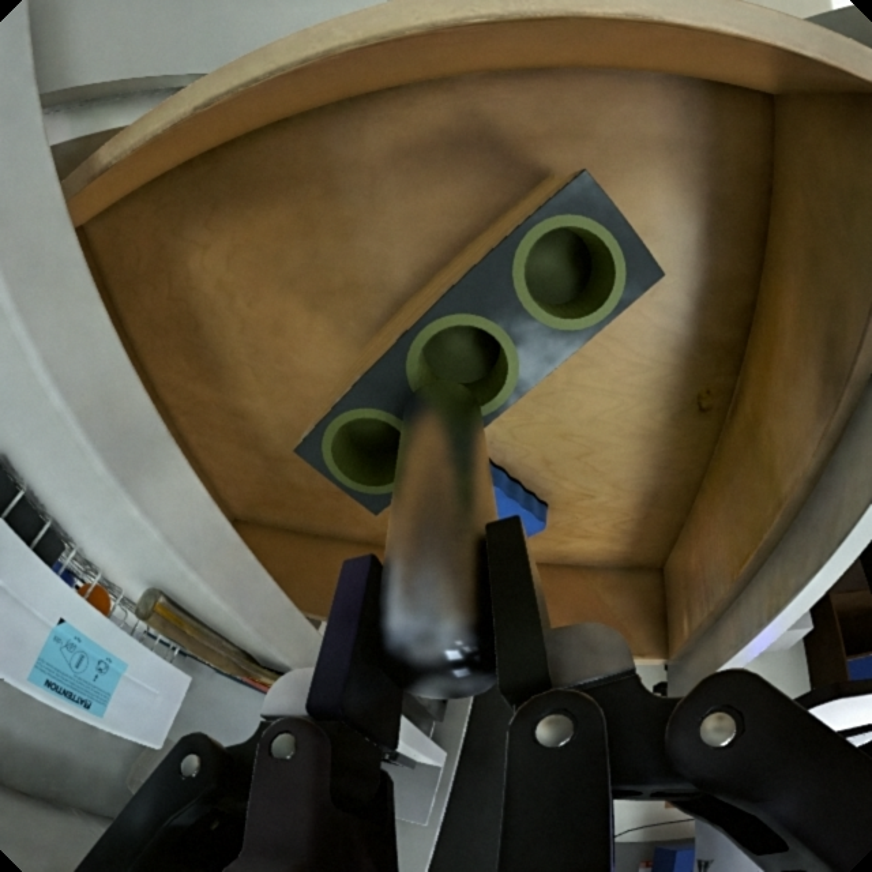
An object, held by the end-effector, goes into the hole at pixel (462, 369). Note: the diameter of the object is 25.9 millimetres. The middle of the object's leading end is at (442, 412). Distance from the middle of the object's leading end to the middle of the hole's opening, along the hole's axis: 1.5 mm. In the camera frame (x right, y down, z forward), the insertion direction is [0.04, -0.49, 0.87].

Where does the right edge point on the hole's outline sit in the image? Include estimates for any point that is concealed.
(508, 369)
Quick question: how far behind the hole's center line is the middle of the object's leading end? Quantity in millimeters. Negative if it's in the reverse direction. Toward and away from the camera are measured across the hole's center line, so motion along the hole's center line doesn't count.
15.2
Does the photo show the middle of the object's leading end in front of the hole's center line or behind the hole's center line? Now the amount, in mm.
15.2 mm behind
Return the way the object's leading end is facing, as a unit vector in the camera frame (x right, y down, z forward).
[0.01, -0.55, 0.83]
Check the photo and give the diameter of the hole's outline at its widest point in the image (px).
91
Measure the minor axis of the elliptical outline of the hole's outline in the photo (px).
85
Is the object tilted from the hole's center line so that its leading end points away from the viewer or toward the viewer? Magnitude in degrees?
4° toward
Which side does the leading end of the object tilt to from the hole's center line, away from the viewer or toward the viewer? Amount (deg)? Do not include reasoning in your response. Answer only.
4° toward
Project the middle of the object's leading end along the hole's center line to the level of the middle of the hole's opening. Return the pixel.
(442, 411)
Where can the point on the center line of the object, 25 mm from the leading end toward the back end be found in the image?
(443, 457)
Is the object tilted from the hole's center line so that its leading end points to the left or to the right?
Left
